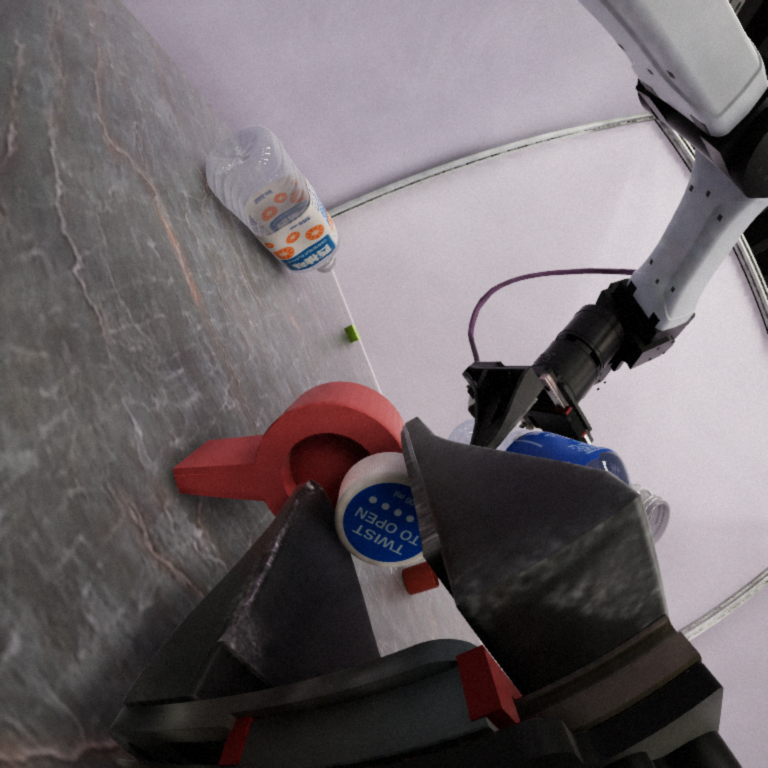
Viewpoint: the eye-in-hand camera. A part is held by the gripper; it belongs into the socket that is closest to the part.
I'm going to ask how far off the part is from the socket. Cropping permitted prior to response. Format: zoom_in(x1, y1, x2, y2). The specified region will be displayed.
zoom_in(230, 280, 550, 600)
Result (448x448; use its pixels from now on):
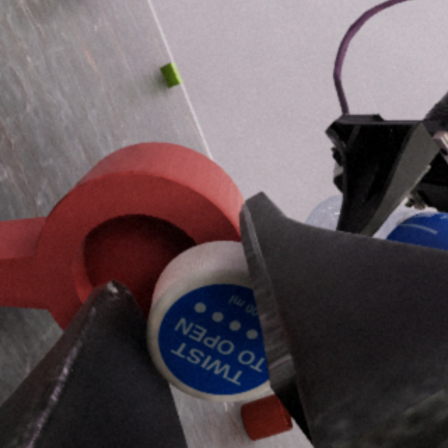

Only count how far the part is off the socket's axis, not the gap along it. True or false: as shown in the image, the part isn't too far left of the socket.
True

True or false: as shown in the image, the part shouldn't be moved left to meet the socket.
False
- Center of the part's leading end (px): (223, 307)
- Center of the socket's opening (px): (140, 280)
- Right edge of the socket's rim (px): (209, 294)
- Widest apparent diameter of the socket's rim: 140 px
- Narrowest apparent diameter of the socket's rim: 122 px
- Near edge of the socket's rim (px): (151, 215)
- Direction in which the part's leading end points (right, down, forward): [0.02, -0.16, 0.99]
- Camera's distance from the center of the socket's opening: 12.6 cm
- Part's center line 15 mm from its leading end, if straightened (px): (221, 344)
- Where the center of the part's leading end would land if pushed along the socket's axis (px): (224, 294)
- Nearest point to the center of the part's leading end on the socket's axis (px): (136, 292)
